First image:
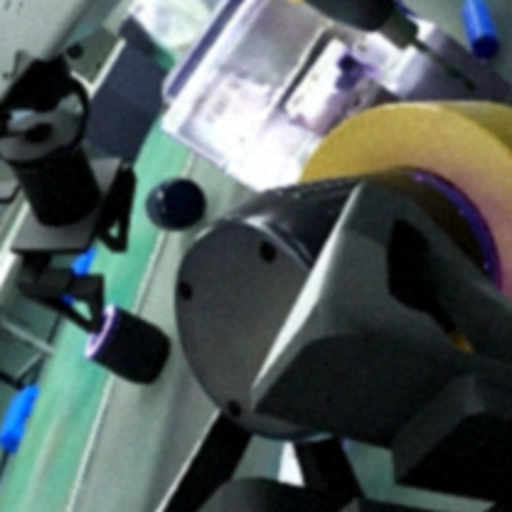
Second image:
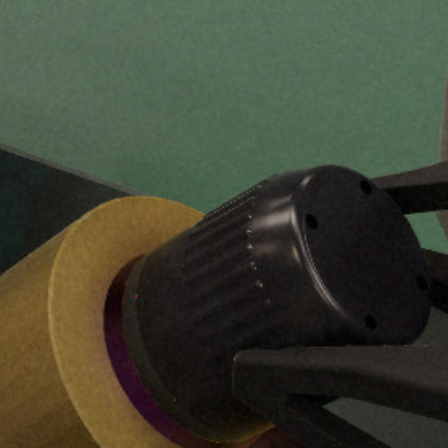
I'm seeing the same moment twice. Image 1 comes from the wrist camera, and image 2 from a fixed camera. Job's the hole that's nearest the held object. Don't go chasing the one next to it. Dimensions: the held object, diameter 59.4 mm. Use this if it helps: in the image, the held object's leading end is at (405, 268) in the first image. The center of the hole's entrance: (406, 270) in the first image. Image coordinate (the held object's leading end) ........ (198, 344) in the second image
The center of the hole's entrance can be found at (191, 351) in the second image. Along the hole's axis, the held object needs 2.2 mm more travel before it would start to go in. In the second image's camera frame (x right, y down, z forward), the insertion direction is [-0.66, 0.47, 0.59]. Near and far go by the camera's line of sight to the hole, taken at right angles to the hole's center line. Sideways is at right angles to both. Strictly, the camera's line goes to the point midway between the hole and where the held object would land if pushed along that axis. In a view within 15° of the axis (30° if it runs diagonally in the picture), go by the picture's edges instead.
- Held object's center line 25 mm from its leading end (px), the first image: (354, 291)
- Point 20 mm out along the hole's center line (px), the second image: (238, 322)
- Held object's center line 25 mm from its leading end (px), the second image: (261, 310)
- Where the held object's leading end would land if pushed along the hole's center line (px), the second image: (193, 347)
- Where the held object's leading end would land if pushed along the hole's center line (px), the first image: (409, 267)
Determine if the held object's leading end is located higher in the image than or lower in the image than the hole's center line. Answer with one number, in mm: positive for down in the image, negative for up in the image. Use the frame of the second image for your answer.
-0.6
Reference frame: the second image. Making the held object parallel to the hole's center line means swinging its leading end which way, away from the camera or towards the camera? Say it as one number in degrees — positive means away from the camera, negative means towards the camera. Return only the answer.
2
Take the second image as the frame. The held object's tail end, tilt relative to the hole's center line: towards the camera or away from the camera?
Away
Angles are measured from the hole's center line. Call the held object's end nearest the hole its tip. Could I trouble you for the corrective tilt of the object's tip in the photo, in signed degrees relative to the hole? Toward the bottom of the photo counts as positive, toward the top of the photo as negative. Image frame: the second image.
+3°
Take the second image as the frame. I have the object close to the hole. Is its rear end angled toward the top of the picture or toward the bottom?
Bottom
